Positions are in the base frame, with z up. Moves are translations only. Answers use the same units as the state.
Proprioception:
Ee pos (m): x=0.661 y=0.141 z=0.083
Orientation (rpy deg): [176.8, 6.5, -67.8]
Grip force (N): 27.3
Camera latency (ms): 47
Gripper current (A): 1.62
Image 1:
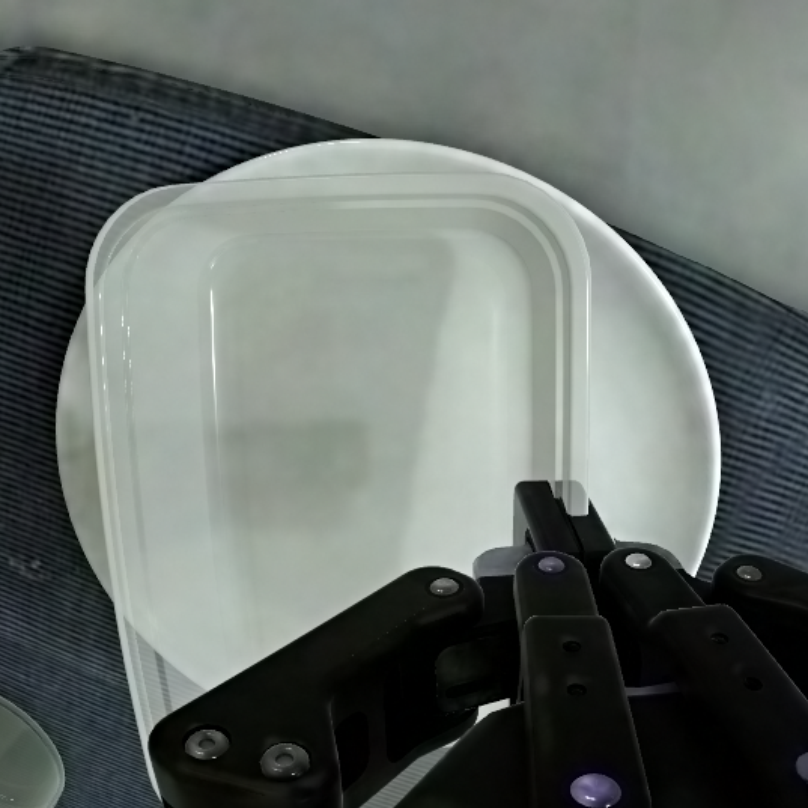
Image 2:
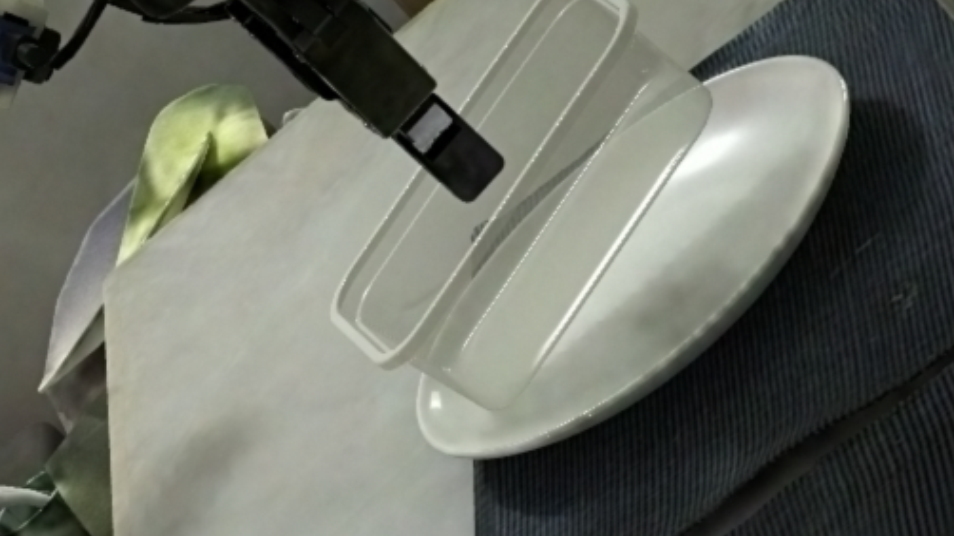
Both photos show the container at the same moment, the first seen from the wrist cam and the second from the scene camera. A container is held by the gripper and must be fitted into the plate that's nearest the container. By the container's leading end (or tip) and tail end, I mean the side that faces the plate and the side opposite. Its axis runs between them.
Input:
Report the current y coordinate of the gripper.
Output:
0.141

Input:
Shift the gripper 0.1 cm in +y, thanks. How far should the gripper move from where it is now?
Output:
x=0.000 y=0.001 z=0.000
